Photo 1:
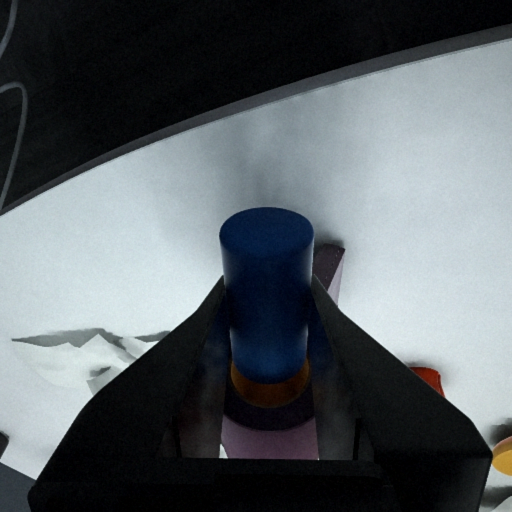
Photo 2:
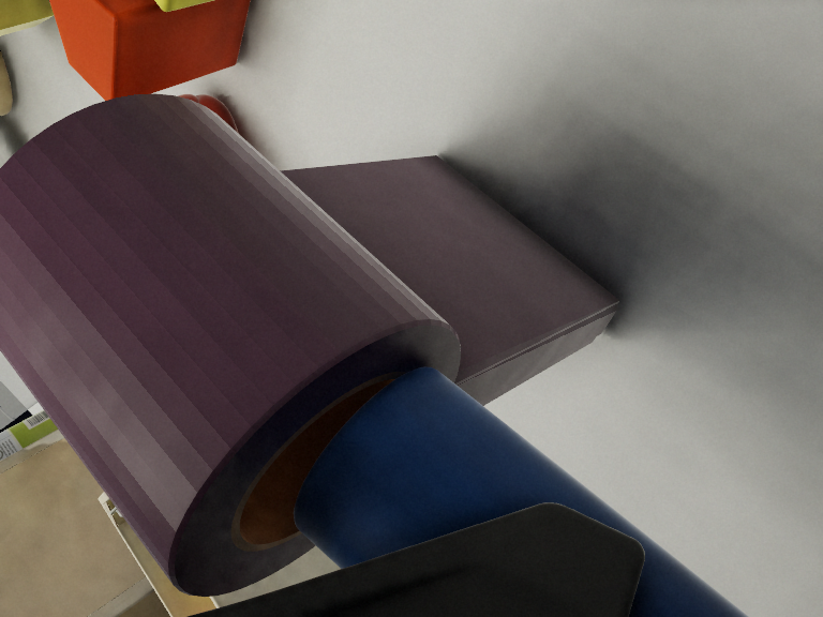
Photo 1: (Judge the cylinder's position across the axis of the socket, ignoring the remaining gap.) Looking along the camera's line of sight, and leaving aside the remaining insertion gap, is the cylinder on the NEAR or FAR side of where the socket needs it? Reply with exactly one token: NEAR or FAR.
FAR
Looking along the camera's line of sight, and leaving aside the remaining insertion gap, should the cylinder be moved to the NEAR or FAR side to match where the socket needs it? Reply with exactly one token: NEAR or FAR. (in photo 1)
NEAR
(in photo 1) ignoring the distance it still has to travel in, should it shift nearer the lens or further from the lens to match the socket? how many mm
nearer the lens, 5 mm
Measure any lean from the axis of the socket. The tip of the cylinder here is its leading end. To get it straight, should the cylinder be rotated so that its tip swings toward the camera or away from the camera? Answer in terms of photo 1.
Away from the camera
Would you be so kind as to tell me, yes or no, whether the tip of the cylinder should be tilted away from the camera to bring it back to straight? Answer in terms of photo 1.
Yes
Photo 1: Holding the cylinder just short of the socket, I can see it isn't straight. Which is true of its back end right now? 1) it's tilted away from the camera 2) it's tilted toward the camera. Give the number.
1
